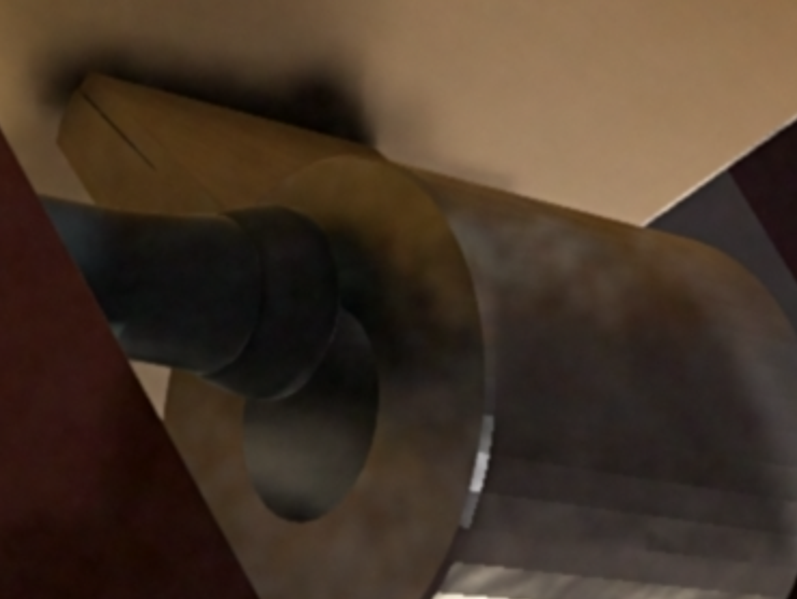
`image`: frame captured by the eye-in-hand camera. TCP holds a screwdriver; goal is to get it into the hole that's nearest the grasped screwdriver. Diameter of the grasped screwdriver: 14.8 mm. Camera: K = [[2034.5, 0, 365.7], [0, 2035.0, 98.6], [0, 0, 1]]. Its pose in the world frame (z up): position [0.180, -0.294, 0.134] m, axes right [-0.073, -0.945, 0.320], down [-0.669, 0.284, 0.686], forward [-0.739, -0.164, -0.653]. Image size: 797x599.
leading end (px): (294, 305)
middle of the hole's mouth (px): (308, 411)
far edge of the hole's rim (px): (245, 397)
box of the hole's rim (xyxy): [242, 303, 378, 522]
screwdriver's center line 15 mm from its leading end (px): (137, 285)
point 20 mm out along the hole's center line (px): (81, 374)
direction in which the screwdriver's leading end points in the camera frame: [0.73, 0.16, 0.66]
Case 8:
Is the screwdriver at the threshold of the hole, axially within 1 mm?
yes
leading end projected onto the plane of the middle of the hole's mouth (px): (295, 305)
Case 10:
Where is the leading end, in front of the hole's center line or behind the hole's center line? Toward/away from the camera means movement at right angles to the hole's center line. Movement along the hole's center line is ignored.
behind
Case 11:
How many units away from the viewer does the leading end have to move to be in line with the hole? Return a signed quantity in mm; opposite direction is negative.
-4.0
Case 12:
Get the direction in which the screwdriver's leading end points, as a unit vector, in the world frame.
[-0.65, -0.76, -0.08]
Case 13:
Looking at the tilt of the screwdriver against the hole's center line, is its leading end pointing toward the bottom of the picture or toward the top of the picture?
up
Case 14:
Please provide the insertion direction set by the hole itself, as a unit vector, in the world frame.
[-0.65, -0.76, 0.00]
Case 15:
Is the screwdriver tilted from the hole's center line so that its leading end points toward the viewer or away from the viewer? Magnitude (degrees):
away, 4 deg
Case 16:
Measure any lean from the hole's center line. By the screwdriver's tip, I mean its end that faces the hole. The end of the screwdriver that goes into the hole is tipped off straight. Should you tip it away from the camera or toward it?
toward
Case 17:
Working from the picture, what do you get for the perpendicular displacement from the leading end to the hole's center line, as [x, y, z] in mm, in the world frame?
[-2.1, 1.8, 8.2]
